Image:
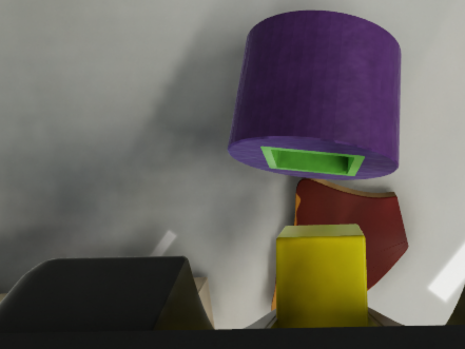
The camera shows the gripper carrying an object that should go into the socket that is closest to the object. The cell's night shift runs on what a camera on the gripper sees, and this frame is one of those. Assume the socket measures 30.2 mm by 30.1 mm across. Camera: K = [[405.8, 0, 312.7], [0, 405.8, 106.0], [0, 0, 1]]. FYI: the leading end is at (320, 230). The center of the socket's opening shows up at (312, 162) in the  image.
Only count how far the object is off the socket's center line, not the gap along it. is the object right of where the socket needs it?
yes

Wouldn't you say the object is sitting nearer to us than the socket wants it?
Yes

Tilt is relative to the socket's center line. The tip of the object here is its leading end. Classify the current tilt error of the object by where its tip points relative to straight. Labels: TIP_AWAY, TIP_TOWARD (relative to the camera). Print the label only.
TIP_TOWARD

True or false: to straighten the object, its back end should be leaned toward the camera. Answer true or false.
true

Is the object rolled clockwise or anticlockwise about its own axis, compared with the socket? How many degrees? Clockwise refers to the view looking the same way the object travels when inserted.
Anticlockwise, 2 degrees

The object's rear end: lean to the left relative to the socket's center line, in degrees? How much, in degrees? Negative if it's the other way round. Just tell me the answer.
-7

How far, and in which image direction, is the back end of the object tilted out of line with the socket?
7° to the right

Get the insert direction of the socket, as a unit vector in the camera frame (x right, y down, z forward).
[0.09, -0.93, 0.35]

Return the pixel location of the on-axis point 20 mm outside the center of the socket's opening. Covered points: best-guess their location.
(307, 215)

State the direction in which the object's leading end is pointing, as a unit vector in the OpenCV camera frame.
[-0.03, -0.99, 0.16]

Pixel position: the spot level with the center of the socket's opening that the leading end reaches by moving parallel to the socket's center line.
(326, 161)
